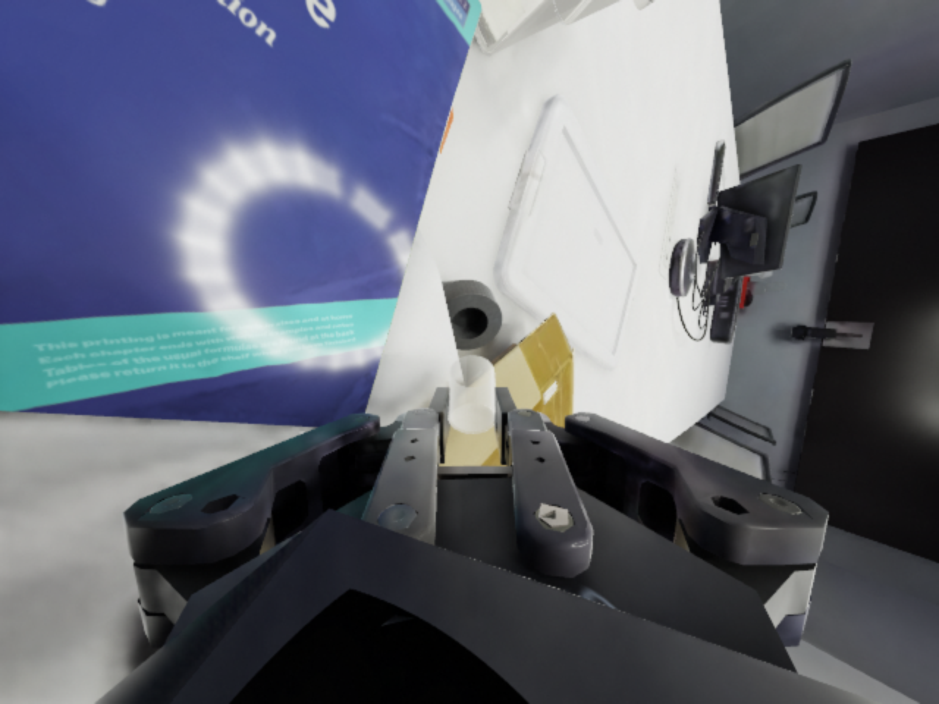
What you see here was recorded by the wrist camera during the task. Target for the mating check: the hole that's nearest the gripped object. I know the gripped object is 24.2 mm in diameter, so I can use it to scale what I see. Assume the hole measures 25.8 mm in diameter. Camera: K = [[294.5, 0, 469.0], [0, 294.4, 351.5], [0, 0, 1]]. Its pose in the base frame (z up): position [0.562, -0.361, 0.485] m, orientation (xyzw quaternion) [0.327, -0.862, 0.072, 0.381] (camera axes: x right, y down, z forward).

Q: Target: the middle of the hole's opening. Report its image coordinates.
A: (469, 324)
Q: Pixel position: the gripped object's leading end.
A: (472, 372)
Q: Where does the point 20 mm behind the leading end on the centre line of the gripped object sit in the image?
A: (472, 400)
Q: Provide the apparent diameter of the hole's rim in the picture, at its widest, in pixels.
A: 37
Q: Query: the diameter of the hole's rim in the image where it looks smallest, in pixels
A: 31
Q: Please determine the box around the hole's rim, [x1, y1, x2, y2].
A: [451, 307, 487, 339]
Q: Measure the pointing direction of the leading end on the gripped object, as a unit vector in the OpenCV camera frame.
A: [0.00, -0.62, 0.78]
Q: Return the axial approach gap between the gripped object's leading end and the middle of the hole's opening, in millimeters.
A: 53
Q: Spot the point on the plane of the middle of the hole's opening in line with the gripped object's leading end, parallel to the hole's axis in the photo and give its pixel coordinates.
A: (458, 319)
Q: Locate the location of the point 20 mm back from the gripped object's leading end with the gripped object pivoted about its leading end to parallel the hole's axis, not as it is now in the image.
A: (479, 400)
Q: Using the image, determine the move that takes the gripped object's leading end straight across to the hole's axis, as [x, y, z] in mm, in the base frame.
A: [-7.5, -3.1, 2.9]
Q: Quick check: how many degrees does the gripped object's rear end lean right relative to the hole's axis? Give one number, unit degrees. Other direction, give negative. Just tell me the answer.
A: -9.2
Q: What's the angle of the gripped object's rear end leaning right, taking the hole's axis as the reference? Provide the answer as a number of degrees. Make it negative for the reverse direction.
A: -9.2
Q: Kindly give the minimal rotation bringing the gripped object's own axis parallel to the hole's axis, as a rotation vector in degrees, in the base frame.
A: [8, -4, 4]
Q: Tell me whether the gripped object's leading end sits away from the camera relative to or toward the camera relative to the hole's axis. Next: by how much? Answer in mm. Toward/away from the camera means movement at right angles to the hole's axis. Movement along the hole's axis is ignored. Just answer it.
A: 6 mm toward
